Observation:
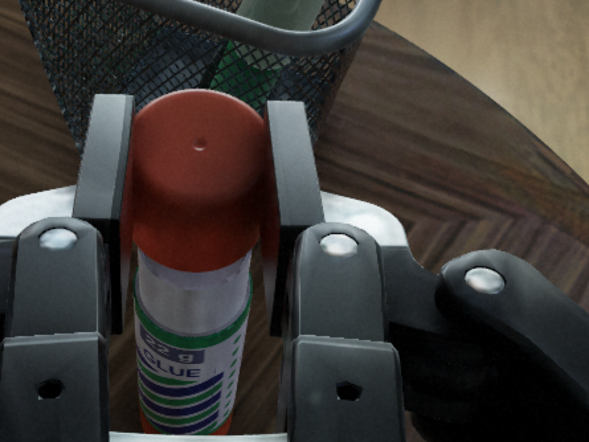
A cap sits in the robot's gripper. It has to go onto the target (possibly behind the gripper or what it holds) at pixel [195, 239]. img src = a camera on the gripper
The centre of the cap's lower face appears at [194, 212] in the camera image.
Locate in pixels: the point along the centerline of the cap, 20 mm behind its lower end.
[199, 149]
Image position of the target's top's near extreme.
[192, 290]
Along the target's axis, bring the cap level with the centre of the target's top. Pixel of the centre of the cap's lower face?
[193, 250]
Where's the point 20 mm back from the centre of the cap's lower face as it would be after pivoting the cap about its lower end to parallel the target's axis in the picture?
[198, 148]
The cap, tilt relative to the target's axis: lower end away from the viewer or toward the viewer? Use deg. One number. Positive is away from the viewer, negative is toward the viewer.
0
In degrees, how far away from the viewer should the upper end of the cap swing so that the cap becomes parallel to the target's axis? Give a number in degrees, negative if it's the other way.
0
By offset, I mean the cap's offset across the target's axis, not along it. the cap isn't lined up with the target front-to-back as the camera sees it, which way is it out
forward, toward the camera
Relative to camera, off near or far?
Near
